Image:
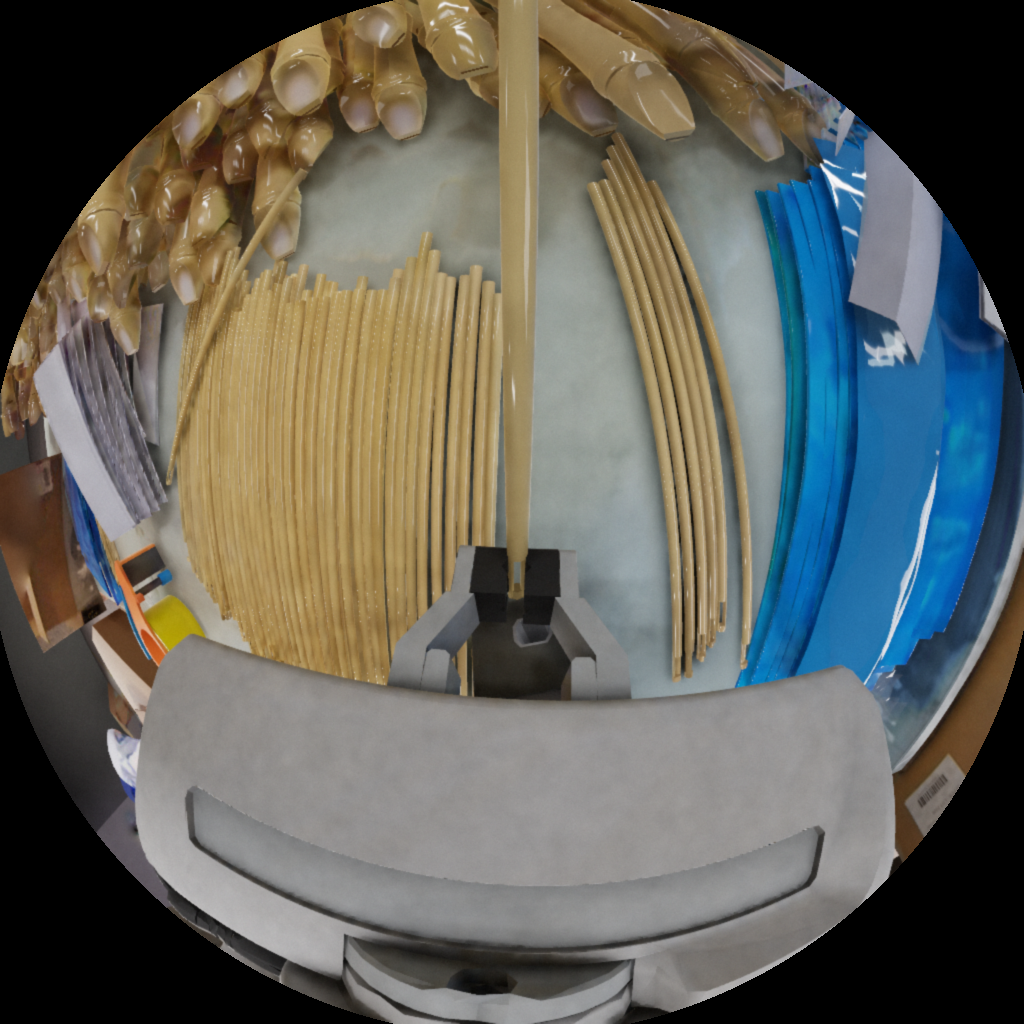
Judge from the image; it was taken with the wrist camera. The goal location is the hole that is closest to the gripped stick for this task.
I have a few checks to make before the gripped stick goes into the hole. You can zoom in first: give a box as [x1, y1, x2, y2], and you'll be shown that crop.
[420, 520, 590, 690]
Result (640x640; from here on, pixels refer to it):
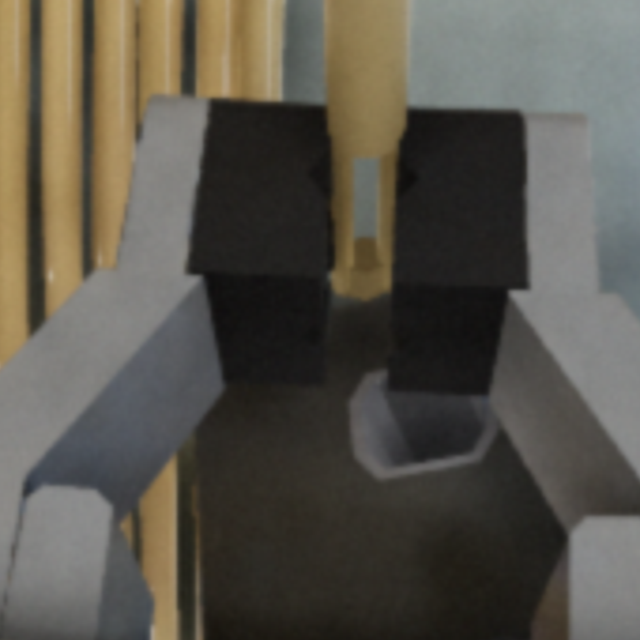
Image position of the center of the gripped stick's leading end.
x=364, y=282
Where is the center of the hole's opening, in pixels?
x=422, y=415
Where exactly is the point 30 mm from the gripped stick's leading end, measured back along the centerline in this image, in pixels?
x=366, y=56
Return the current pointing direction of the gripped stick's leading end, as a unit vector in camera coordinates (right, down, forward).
[0.00, 0.71, 0.71]
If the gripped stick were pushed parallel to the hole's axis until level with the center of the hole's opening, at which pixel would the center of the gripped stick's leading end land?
x=399, y=361
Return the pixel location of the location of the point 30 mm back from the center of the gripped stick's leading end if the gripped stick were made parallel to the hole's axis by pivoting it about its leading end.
x=270, y=67
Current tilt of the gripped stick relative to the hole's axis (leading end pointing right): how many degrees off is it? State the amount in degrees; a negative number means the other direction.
-13
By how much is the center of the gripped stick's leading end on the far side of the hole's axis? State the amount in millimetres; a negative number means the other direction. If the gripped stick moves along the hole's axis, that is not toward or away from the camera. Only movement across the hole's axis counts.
6.5
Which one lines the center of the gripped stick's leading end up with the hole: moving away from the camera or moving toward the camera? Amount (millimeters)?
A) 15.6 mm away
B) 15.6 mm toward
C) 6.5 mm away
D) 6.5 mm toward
D
